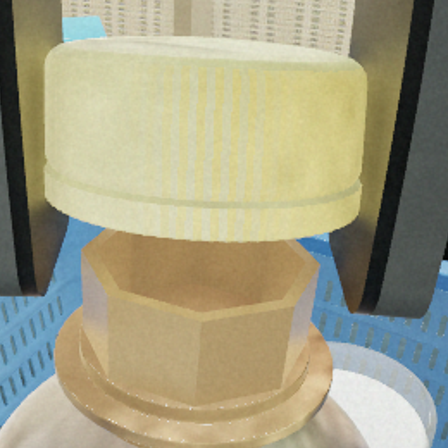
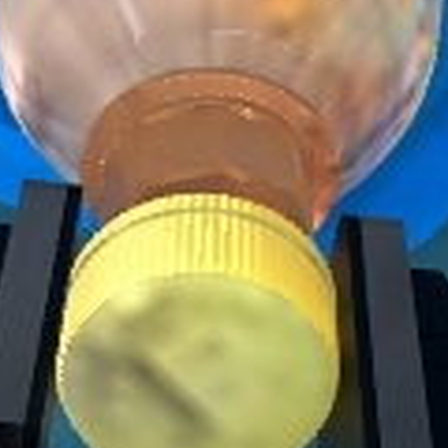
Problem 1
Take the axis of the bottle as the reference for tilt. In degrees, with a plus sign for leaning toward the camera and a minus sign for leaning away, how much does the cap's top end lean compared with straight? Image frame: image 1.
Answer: -8.8°
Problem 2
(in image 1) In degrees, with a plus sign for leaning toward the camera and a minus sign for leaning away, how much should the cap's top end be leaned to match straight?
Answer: +8.8°
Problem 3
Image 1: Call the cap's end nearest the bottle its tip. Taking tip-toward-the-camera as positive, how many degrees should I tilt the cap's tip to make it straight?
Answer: -8.8 degrees
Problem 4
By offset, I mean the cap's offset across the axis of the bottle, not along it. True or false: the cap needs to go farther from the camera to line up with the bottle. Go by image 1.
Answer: True
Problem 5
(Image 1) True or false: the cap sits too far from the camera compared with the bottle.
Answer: False
